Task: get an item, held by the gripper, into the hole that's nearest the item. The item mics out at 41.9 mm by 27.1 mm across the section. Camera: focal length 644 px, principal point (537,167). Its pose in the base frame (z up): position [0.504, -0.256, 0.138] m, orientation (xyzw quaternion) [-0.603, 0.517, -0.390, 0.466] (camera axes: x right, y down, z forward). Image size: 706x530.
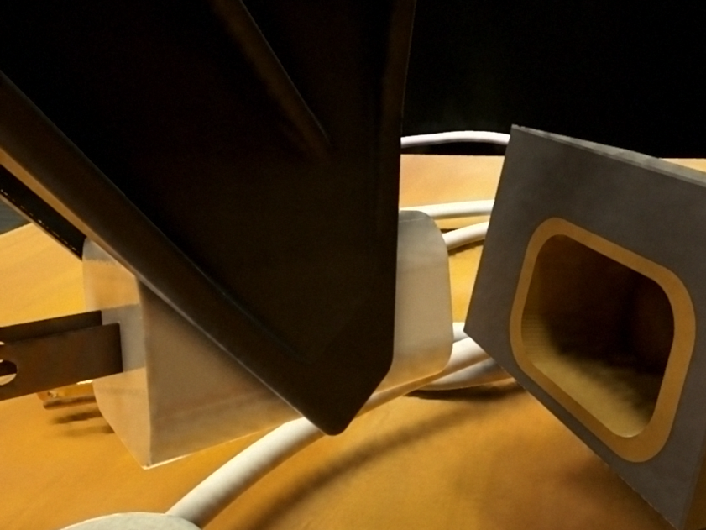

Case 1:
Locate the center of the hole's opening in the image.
(587,326)
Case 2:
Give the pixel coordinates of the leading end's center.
(384,283)
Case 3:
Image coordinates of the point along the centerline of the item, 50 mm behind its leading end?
(31,355)
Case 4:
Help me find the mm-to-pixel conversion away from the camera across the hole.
3.1
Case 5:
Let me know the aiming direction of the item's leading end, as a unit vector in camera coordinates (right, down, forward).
[0.73, -0.06, 0.68]
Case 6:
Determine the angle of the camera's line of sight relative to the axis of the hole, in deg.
49°
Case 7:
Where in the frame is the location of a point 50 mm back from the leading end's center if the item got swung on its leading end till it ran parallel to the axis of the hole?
(34,268)
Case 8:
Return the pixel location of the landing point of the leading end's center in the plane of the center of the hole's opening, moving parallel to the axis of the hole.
(575,292)
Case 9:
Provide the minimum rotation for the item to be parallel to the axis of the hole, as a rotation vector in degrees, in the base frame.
[5, 9, -9]
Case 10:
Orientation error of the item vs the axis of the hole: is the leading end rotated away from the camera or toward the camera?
away
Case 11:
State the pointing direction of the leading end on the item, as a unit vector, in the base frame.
[0.78, -0.61, -0.13]
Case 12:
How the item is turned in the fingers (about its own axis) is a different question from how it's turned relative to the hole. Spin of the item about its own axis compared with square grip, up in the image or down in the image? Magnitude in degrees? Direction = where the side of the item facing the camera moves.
0°
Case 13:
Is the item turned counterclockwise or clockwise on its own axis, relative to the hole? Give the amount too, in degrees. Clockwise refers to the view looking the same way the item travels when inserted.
counterclockwise, 14°
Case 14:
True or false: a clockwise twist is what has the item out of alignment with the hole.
False
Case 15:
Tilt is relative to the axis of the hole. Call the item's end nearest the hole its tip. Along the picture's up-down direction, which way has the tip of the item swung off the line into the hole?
Upward
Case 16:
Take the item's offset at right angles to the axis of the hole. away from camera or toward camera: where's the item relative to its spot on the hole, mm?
away from camera, 4.1 mm
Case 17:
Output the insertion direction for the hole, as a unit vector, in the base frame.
[0.64, -0.71, -0.30]
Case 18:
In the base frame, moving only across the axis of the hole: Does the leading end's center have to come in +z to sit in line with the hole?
no
